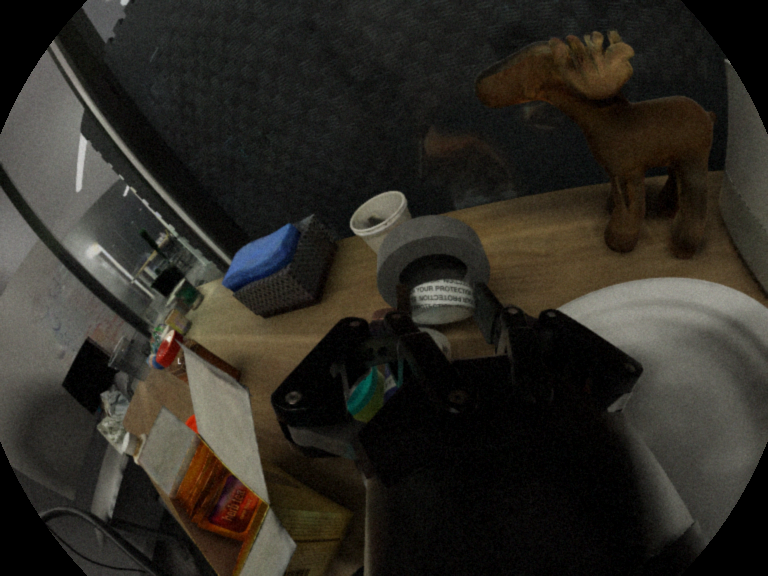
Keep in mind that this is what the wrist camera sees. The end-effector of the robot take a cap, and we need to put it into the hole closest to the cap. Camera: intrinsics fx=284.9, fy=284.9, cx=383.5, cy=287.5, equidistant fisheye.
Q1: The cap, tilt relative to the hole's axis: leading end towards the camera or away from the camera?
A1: Towards
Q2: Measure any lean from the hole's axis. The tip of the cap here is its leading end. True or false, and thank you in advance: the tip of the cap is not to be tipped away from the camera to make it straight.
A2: False
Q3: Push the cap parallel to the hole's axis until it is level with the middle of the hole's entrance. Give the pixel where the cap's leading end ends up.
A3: (438, 281)
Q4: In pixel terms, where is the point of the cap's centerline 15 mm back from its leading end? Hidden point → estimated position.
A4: (442, 315)
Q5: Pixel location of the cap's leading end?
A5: (439, 291)
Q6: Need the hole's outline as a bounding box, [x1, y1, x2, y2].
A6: [398, 254, 470, 305]
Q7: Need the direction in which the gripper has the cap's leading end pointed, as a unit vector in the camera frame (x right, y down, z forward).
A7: [-0.04, -0.92, 0.39]
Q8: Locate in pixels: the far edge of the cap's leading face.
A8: (442, 302)
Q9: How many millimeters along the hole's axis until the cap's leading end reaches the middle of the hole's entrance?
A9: 8.8 mm
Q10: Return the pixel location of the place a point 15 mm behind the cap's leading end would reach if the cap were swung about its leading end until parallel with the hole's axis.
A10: (443, 311)
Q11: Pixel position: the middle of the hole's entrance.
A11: (434, 282)
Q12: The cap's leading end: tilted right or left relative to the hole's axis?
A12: Right
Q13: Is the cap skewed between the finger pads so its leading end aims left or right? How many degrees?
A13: Left, 1 degree
